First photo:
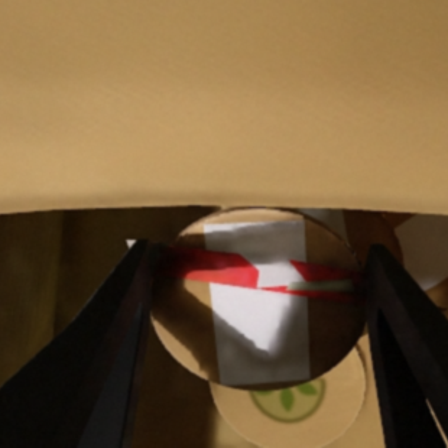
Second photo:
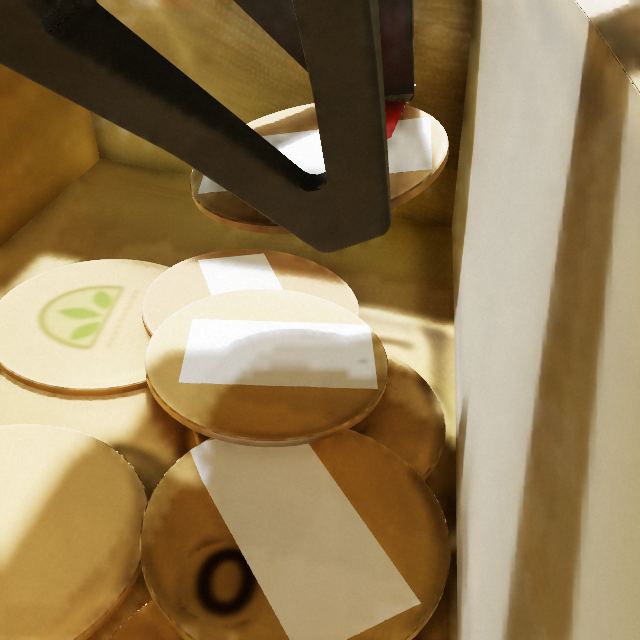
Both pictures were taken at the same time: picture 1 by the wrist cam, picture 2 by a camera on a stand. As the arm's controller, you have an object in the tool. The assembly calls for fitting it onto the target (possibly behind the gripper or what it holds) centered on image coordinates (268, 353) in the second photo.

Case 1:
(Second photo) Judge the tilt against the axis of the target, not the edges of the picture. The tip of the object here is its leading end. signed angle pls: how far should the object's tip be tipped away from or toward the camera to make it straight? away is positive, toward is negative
-4°

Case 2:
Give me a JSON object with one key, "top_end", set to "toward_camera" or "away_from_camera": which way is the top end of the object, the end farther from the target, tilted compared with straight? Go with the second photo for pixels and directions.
{"top_end": "toward_camera"}

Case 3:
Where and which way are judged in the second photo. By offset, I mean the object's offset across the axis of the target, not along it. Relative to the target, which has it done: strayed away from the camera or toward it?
away

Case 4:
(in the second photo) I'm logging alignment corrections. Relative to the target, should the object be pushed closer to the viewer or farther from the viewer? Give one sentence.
It should be pushed closer to the viewer.

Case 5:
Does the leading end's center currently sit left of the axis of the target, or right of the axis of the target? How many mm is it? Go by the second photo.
8 mm right

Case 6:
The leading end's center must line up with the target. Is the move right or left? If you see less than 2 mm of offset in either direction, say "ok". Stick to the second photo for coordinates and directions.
left
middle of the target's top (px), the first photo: (318, 268)
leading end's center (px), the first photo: (258, 302)
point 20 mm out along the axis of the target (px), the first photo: (320, 293)
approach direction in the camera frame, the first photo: [0.13, -0.11, 0.99]
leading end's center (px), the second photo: (317, 162)
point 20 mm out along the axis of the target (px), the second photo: (271, 280)
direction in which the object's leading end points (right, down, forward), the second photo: [0.17, 0.77, 0.62]
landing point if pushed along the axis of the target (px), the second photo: (305, 317)
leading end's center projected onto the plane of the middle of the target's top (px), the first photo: (268, 248)

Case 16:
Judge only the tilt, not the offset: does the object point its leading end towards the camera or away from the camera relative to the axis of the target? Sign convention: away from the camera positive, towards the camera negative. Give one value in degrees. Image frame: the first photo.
-13

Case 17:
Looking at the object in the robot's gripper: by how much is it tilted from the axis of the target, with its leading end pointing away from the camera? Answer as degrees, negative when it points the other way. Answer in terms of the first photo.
-13
